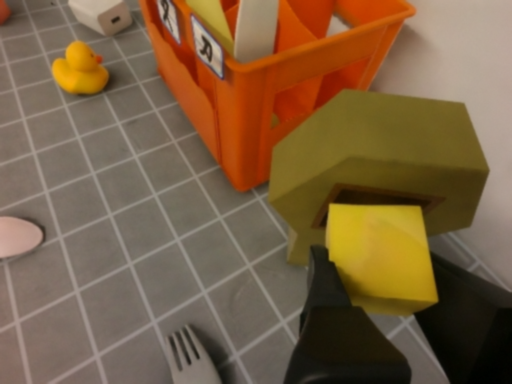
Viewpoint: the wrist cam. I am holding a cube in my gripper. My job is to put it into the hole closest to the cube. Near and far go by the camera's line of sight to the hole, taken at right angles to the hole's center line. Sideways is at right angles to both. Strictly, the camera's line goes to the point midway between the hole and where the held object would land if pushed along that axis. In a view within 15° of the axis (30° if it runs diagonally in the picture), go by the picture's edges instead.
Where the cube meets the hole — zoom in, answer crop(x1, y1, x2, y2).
crop(292, 130, 512, 350)
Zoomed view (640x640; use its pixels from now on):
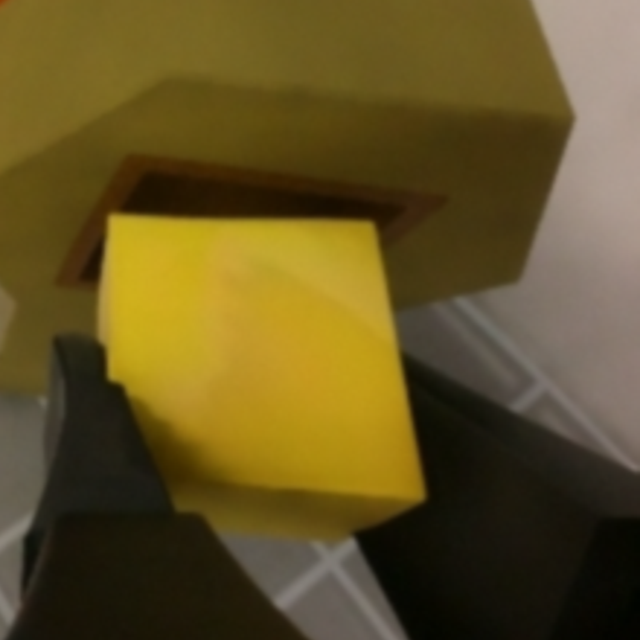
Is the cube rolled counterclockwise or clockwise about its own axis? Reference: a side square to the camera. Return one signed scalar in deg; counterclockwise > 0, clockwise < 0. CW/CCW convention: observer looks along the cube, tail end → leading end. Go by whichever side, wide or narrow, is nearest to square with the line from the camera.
-12
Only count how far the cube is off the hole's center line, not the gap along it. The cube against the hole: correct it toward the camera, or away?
away
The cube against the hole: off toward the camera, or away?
toward the camera
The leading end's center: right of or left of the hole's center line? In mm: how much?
Left, 1.4 mm
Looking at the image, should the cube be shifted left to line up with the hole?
No
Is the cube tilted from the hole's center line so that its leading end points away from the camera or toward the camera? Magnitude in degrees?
Away, 1 degree
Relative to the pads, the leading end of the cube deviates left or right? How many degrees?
Right, 6 degrees
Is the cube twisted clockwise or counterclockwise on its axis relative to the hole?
Counterclockwise
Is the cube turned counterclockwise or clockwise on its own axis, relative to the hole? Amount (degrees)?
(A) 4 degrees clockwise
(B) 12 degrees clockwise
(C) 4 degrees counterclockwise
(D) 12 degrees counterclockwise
D
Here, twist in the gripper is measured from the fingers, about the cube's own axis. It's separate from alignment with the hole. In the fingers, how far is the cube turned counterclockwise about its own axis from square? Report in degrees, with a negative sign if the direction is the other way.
10
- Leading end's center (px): (217, 269)
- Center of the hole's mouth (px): (224, 247)
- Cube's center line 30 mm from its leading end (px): (237, 474)
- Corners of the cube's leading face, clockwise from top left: (108, 211), (381, 216), (306, 318), (94, 309)
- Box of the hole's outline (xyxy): [73, 170, 420, 306]
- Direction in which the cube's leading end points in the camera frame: [0.11, -0.86, 0.51]
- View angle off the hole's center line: 64 degrees
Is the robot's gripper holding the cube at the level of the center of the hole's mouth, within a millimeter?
No
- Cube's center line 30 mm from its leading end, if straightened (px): (237, 474)
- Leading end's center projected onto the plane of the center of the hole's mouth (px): (212, 225)
